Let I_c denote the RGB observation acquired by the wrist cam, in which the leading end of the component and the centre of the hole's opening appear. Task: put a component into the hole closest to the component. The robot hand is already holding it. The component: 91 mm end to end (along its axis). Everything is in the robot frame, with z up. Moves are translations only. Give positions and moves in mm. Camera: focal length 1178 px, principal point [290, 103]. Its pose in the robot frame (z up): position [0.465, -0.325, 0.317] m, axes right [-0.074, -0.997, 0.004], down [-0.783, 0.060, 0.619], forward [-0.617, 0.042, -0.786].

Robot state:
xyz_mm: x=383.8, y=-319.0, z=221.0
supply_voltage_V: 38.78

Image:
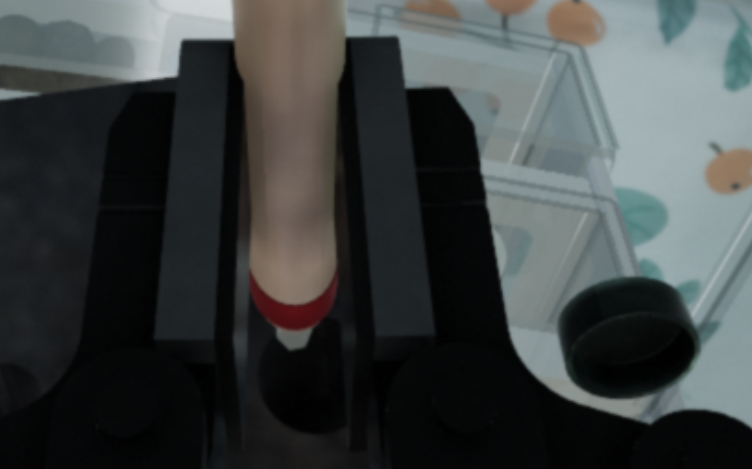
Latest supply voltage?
38.78 V
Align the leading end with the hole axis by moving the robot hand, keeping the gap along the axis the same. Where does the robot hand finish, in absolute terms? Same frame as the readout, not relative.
x=383.8, y=-321.7, z=225.7
